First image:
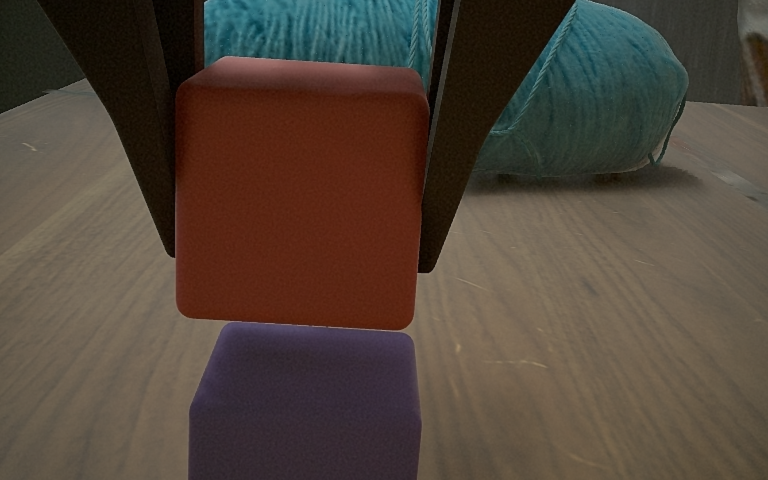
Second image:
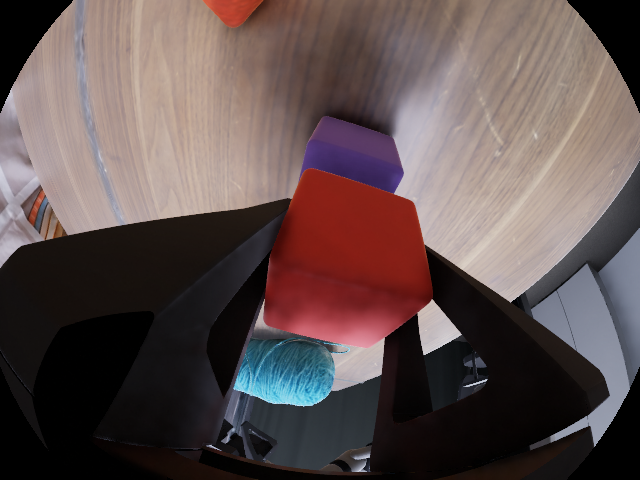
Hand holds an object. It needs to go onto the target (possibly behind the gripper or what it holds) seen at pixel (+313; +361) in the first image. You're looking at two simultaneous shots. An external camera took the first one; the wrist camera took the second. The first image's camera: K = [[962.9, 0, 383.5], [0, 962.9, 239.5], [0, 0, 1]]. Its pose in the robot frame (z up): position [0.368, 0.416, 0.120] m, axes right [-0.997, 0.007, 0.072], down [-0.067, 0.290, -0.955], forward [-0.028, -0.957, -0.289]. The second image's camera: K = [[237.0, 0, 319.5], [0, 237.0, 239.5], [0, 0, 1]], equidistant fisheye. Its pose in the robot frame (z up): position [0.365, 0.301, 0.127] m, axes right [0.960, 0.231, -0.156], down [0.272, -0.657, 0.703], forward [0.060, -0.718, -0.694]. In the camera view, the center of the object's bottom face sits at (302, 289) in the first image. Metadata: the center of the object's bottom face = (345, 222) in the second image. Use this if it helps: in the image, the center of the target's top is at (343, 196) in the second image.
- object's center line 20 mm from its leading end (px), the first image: (307, 189)
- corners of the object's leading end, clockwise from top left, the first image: (215, 252), (405, 263), (410, 336), (175, 322)
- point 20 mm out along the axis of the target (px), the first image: (318, 264)
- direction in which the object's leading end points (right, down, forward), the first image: [-0.06, 0.96, 0.29]
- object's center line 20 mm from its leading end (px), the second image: (341, 261)
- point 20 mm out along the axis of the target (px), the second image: (339, 227)
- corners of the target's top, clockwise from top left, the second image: (308, 142), (405, 173), (369, 239), (291, 217)
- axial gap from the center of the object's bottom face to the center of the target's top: 1.41 cm
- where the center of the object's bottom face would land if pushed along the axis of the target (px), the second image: (348, 202)
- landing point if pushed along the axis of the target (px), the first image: (299, 356)
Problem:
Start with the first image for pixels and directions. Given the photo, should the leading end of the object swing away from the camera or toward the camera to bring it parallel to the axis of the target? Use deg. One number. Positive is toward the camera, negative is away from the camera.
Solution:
0
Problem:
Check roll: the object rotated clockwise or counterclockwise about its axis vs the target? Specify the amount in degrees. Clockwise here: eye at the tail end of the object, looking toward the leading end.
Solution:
1° clockwise
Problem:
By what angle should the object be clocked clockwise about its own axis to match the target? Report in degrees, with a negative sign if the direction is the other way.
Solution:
-1
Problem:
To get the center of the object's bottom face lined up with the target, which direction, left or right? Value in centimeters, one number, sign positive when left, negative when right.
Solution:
-0.27
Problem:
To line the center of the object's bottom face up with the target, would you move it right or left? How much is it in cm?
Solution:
0.27 cm right
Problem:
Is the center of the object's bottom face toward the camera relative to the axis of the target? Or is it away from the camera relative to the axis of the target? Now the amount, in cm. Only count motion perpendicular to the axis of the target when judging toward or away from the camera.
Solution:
0.22 cm away
